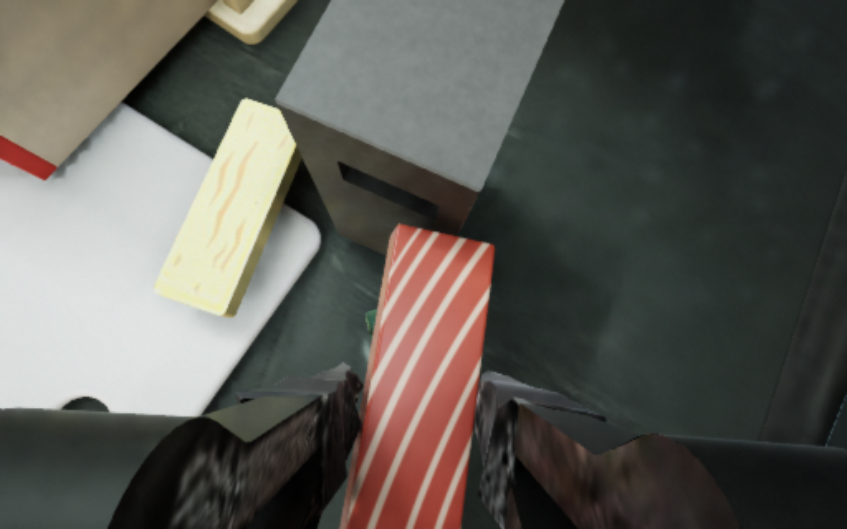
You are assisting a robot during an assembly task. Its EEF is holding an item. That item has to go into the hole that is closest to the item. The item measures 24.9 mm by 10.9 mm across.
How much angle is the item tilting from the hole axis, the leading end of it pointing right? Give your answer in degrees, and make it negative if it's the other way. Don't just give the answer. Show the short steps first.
Leading end at (442, 238)
50 mm back along its center line: (410, 448)
If it were straight, that would be at (356, 431)
The difference has a component of 55.4 px right
At about 4.37 px/mm, that's 55.4 / 4.37 = 12.7 mm
Its back end leans asin(12.7 / 50) = 15° that way, so its leading end points left
Answer: -15
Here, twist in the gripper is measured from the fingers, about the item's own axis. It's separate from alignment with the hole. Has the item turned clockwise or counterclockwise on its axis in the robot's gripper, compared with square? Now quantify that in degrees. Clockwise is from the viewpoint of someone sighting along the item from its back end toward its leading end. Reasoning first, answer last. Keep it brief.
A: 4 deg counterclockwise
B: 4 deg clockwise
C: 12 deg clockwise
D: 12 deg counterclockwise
Across its leading end, its midline runs from (393, 227) to (488, 248)
Square in the fingers, that would run from (393, 230) to (491, 246)
So it's rolled about 12° clockwise
Answer: C
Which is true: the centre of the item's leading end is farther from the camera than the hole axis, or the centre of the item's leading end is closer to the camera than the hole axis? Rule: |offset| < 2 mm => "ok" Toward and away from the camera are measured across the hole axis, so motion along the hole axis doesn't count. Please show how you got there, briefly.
Leading end at (442, 238), hole at (388, 192)
Gap along the axis ≈ 3.5 mm
Pushed straight in, it lands at (447, 226)
Its miss has a component of 5.8 px farther from the camera
Scale that way ≈ 1.23 px/mm
Offset = 5.8 / 1.23 = 4.7 mm
Answer: Farther
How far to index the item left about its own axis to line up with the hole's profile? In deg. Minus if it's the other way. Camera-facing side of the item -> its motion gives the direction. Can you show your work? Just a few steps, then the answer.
Across its leading end, its midline runs from (393, 227) to (488, 248)
Matched to the hole, that would run from (393, 230) to (491, 246)
So it's rolled about 10° right
Answer: 10
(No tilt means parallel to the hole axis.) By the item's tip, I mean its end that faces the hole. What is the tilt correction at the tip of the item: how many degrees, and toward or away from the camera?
3° toward the camera
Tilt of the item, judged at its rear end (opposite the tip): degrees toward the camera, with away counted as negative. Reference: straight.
3°
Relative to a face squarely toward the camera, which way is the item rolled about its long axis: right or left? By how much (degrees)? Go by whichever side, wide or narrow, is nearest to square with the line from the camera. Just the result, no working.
Right, 14 deg
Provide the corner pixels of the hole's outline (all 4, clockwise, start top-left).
(337, 160), (439, 205), (435, 220), (342, 179)
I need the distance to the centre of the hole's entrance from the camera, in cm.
11.0 cm
